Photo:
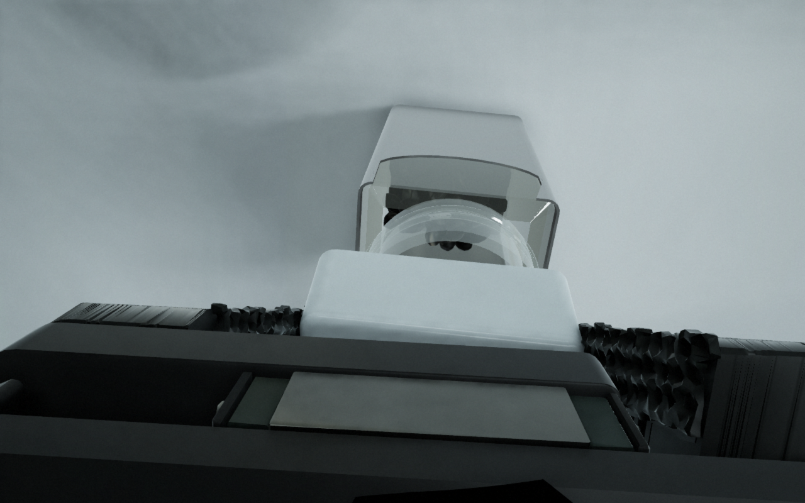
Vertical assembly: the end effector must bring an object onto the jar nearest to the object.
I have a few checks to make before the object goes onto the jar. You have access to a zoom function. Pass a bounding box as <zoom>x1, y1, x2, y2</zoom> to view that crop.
<zoom>230, 73, 660, 503</zoom>
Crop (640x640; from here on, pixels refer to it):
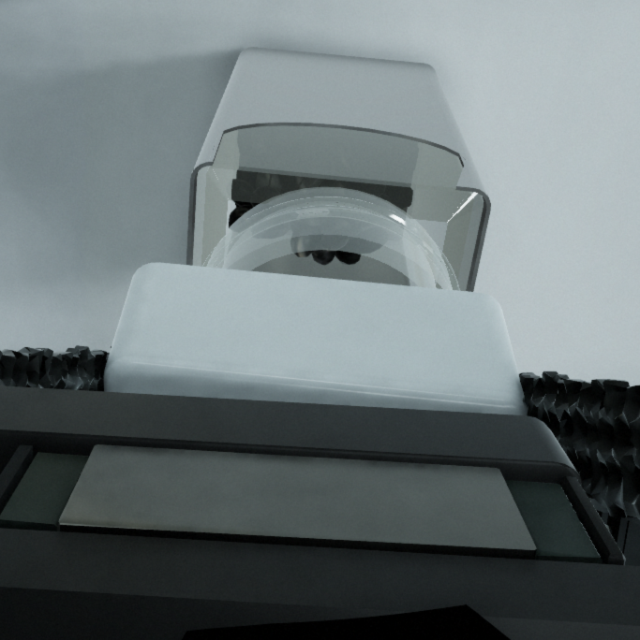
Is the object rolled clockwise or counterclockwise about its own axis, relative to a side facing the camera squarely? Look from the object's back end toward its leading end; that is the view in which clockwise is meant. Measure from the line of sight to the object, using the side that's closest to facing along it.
Clockwise
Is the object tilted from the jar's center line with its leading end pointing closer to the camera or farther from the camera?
Closer
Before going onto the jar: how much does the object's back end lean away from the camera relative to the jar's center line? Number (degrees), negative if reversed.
9
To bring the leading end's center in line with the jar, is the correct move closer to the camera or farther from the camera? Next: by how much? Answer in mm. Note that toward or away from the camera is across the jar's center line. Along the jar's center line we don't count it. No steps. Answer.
Closer, 3.1 mm
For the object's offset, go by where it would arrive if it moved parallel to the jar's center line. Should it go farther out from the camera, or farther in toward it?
Farther in toward the camera, 3.1 mm.
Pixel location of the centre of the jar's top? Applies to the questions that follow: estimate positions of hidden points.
(324, 361)
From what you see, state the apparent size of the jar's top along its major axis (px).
277 px
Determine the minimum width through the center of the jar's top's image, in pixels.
231 px
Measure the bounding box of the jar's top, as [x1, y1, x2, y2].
[188, 237, 463, 469]
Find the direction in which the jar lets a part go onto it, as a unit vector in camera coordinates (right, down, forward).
[0.08, -0.44, 0.89]
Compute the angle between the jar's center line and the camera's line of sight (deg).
32°
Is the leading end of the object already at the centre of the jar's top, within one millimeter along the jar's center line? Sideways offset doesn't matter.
No
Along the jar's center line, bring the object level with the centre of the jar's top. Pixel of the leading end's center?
(302, 374)
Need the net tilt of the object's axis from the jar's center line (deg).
9°
